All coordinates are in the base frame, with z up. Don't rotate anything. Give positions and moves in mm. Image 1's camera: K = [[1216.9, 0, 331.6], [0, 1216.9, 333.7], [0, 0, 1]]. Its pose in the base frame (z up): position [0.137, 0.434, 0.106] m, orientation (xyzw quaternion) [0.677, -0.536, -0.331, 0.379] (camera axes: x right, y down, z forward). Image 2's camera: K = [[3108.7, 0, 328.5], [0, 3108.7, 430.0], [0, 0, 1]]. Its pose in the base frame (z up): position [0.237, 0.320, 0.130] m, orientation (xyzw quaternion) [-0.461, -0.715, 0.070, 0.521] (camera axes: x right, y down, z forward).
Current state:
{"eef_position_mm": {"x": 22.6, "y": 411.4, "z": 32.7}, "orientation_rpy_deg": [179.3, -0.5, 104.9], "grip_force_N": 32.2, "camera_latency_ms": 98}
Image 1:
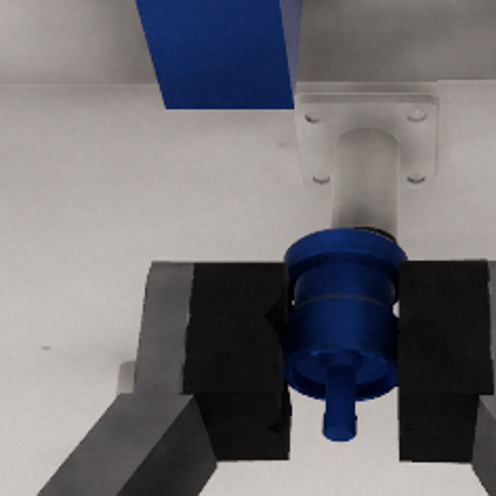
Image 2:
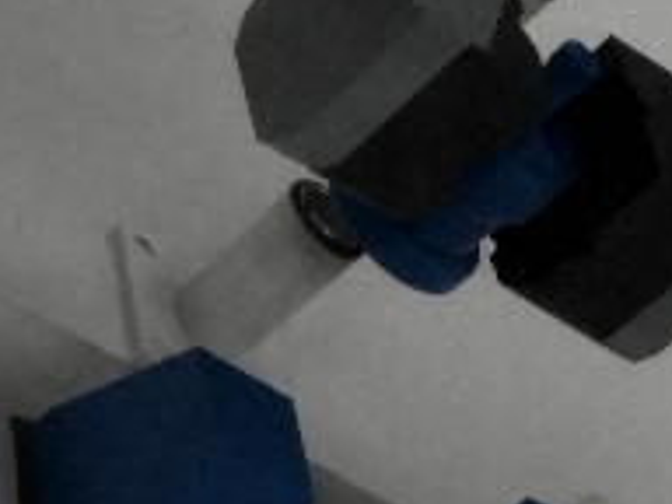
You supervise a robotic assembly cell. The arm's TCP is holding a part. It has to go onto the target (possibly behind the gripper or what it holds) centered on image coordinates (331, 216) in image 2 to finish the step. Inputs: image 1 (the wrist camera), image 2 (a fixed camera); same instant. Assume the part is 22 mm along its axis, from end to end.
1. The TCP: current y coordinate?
411.4
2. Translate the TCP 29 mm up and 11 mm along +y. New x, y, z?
{"x": 22.6, "y": 422.4, "z": 61.7}
